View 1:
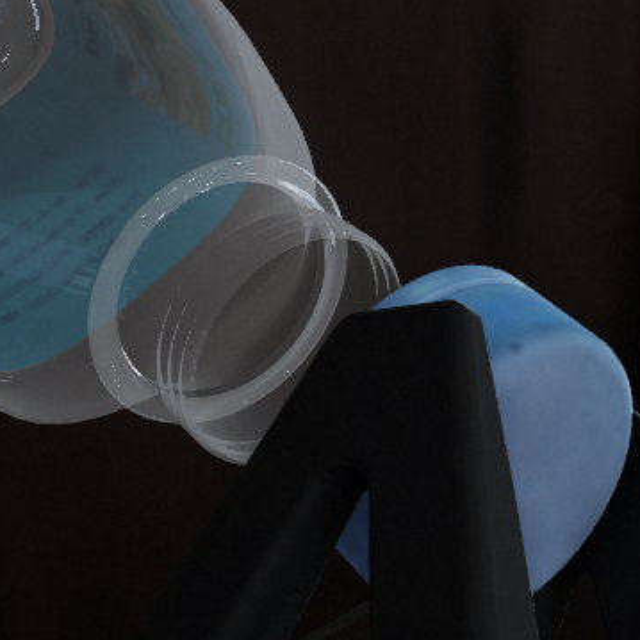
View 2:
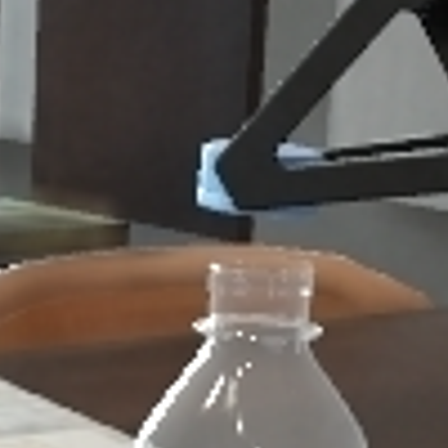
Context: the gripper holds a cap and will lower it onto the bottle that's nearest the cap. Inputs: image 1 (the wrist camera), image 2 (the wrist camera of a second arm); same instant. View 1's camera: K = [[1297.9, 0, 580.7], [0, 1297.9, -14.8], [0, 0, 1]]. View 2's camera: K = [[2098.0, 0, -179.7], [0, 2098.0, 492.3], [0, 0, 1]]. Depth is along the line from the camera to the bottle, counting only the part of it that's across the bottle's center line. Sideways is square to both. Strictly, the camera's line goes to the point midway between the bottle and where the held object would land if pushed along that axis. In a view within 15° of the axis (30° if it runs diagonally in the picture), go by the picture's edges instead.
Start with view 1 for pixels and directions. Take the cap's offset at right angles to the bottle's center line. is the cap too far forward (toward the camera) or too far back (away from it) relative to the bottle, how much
too far back, 5.3 mm
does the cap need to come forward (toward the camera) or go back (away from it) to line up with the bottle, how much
forward, 5.3 mm
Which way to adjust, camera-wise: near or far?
Near.
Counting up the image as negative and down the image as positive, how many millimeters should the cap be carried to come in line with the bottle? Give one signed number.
+3.2 mm
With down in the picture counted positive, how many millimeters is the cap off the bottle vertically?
-3.2 mm
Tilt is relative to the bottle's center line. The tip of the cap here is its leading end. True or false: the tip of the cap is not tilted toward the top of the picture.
False
